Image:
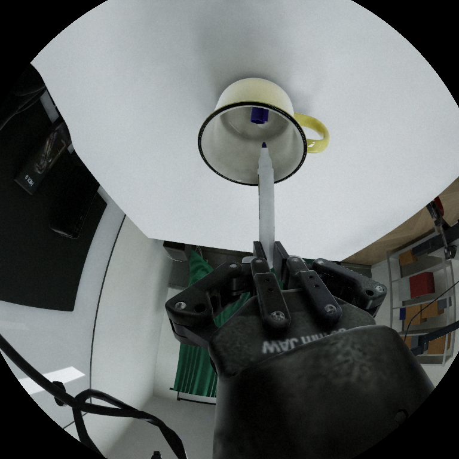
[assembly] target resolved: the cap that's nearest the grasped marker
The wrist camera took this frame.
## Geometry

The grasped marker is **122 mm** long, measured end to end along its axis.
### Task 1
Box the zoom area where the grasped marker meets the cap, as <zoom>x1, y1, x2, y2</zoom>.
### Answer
<zoom>220, 80, 320, 180</zoom>
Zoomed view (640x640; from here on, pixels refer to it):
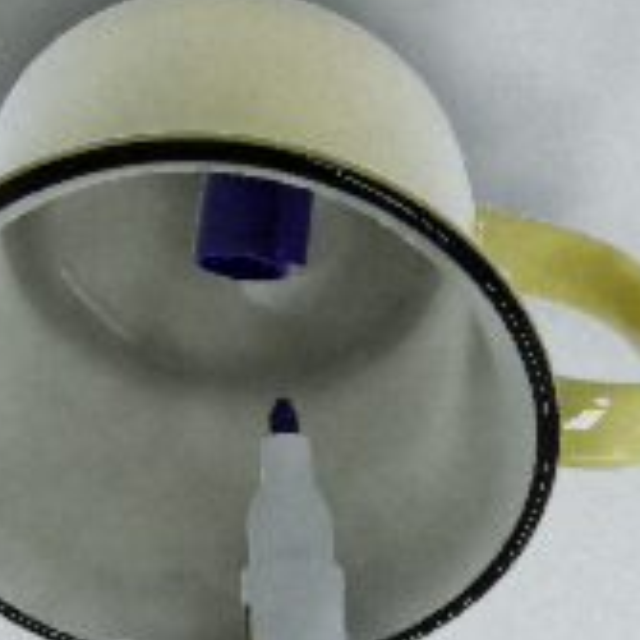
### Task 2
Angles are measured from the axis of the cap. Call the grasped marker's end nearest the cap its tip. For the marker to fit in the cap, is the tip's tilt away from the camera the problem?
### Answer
Yes
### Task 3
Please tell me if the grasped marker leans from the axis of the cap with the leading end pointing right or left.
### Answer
left
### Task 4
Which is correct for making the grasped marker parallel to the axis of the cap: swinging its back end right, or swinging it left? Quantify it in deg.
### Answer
left, 10°
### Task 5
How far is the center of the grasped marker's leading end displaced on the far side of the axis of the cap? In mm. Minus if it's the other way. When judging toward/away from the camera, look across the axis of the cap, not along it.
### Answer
-5.3
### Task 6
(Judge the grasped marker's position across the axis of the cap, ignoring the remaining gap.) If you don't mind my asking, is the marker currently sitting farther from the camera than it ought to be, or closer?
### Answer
closer
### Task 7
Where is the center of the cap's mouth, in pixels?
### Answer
(240, 268)
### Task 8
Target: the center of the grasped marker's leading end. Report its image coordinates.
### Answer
(282, 398)
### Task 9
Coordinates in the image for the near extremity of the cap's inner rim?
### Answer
(241, 256)
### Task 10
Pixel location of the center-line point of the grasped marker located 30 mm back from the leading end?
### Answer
(292, 581)
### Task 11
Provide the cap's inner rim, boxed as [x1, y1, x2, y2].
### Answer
[199, 255, 281, 280]
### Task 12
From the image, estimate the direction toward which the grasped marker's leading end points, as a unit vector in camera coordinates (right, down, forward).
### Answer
[-0.01, -1.00, -0.06]
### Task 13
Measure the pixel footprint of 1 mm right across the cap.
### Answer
6.3
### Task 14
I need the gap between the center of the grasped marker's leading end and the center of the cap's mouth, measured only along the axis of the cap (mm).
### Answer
21.9 mm
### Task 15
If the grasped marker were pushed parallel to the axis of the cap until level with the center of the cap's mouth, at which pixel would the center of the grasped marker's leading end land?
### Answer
(299, 267)
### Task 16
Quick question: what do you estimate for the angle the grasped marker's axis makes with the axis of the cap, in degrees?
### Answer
17°
